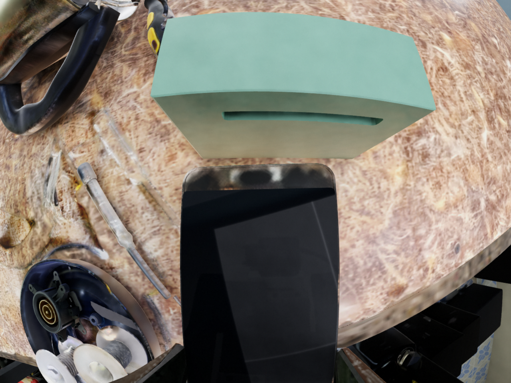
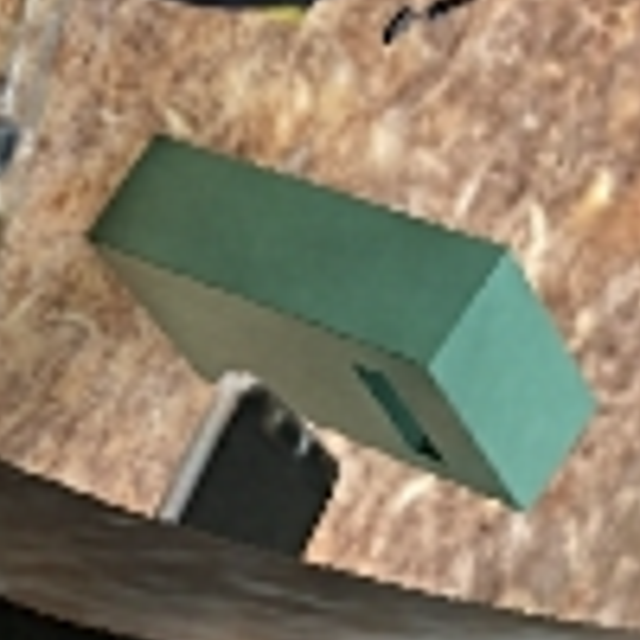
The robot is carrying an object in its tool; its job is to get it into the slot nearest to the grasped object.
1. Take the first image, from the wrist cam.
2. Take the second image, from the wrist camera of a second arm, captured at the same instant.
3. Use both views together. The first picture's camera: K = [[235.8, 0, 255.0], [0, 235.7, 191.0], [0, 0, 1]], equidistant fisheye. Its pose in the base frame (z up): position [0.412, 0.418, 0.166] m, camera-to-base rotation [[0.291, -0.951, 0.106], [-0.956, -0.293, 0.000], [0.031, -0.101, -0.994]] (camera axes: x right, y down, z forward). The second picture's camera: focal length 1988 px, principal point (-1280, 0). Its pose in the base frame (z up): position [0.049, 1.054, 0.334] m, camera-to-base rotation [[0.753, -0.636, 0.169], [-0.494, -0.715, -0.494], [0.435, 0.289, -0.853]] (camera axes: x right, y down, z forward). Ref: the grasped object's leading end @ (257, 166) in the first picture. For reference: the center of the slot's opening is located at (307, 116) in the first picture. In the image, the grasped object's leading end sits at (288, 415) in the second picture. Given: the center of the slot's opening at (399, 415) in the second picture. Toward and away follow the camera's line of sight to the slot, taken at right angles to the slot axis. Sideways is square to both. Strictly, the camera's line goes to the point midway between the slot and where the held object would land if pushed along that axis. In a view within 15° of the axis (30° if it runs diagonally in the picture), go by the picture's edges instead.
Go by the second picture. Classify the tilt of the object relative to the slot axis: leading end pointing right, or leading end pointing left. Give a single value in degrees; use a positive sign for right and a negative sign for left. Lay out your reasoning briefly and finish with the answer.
Leading end at (288, 415)
30 mm back along its center line: (246, 500)
If it were straight, that would be at (233, 495)
The difference has a component of 12.9 px right
At about 4.13 px/mm, that's 12.9 / 4.13 = 3.1 mm
Its back end leans asin(3.1 / 30) = 6° that way, so its leading end points left
Answer: -6
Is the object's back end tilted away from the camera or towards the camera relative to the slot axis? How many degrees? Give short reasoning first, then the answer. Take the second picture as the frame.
If it were straight, the object would be seen about 77° from end-on
It's seen about 74° from end-on
Its back end leans 77 - 74 = 3° towards the camera, so its leading end points away from the camera
Answer: 3° towards
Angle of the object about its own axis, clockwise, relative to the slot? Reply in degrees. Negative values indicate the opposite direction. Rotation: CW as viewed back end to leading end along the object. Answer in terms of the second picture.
-6
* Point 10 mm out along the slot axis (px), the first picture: (308, 138)
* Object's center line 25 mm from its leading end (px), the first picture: (258, 219)
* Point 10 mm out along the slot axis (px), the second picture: (381, 441)
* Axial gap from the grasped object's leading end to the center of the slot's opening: 18.7 mm
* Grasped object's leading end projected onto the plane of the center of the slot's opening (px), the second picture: (322, 365)
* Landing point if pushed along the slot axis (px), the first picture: (257, 128)
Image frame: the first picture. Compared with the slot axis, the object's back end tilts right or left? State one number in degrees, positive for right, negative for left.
+1
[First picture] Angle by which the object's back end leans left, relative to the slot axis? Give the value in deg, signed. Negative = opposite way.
-1
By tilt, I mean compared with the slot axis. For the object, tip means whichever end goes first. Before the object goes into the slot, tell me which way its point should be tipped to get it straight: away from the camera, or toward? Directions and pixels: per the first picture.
Toward
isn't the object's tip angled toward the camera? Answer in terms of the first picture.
no
